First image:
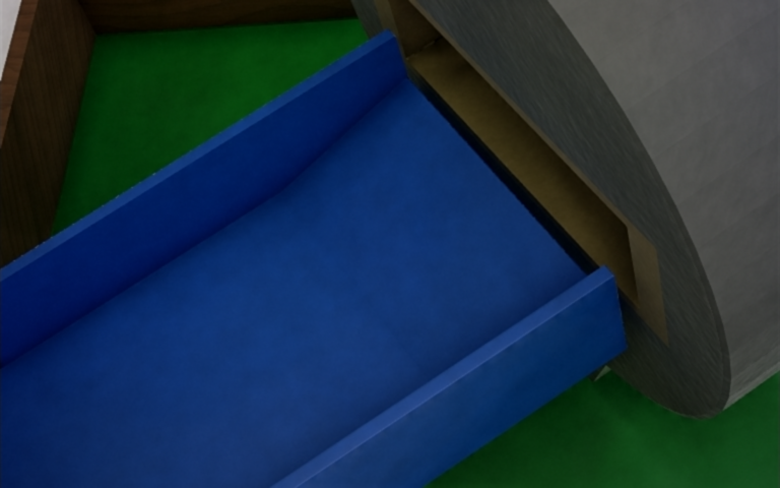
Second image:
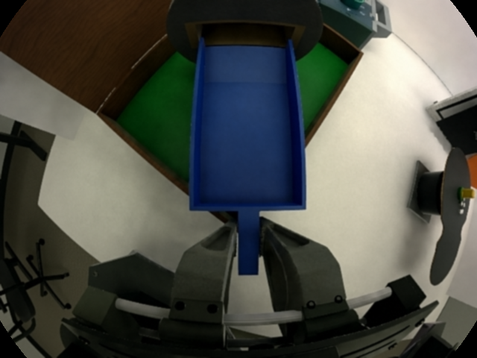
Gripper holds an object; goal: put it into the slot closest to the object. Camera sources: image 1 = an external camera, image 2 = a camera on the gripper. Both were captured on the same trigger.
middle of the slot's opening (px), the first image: (505, 134)
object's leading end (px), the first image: (503, 182)
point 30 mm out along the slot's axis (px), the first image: (376, 219)
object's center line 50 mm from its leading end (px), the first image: (291, 319)
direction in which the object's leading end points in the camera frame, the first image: [0.83, -0.54, 0.16]
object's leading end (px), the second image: (245, 45)
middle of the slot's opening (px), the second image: (245, 34)
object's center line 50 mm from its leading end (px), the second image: (246, 91)
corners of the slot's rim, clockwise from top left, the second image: (195, 24), (295, 27), (287, 47), (200, 45)
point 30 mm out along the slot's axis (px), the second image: (246, 59)
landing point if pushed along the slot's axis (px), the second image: (245, 43)
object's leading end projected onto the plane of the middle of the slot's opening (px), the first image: (516, 173)

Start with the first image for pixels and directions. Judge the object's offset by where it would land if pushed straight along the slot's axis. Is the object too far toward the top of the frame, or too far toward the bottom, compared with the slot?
Too far toward the bottom

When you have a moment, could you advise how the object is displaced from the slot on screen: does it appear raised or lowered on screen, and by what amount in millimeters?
Lowered, 8 mm

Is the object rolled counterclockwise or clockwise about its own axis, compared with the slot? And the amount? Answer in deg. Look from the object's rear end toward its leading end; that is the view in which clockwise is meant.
counterclockwise, 1°

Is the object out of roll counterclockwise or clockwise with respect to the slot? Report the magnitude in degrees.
counterclockwise, 1°

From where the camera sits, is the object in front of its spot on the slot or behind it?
behind

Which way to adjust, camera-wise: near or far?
Near.

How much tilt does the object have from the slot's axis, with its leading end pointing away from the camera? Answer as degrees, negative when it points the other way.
0
